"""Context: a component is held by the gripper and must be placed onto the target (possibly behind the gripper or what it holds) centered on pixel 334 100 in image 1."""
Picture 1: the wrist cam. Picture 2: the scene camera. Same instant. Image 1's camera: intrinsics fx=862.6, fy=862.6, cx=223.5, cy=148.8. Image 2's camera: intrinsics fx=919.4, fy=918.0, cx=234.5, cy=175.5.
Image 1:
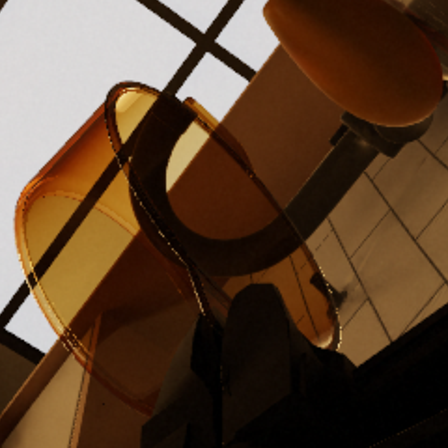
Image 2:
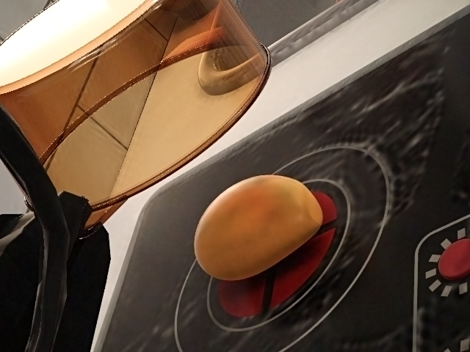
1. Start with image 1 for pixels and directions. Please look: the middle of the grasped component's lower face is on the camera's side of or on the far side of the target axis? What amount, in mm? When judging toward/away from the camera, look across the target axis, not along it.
Far side, 0.2 mm
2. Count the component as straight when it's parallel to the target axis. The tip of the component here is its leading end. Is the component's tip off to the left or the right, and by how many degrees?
The right, 13°
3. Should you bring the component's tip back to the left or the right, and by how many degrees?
The left, 13°
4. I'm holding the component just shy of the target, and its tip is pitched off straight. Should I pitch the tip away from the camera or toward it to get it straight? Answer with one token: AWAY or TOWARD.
AWAY
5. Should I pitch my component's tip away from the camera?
Yes.
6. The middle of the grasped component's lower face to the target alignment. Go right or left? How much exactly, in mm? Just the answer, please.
Right, 3.3 mm
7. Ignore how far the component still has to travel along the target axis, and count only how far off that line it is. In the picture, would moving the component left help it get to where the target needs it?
No
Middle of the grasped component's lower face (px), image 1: (231, 211)
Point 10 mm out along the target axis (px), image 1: (309, 132)
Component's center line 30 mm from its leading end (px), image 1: (145, 281)
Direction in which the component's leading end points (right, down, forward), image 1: [0.74, -0.62, -0.26]
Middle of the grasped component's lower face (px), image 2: (146, 124)
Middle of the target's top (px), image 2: (222, 206)
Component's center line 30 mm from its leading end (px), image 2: (91, 41)
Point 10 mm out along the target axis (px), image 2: (200, 187)
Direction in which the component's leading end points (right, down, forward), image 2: [0.48, 0.76, 0.43]
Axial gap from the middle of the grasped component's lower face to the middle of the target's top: 37.3 mm
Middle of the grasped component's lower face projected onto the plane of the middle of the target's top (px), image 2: (230, 200)
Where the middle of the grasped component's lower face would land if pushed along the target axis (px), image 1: (323, 91)
